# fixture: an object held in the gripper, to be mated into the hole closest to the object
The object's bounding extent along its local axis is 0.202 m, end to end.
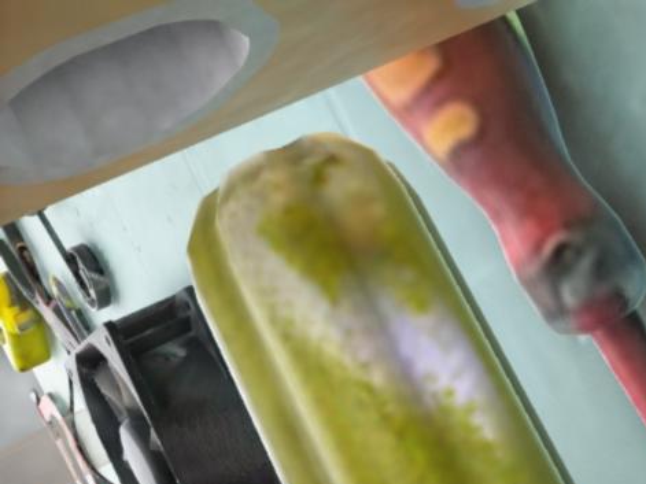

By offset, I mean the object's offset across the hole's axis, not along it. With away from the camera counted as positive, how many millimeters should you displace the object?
-2.7 mm
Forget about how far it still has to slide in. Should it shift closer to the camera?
Yes
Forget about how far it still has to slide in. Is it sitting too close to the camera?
No
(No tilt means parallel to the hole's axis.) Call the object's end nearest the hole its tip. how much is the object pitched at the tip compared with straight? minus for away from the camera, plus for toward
-9°
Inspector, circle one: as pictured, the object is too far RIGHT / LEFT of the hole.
Right
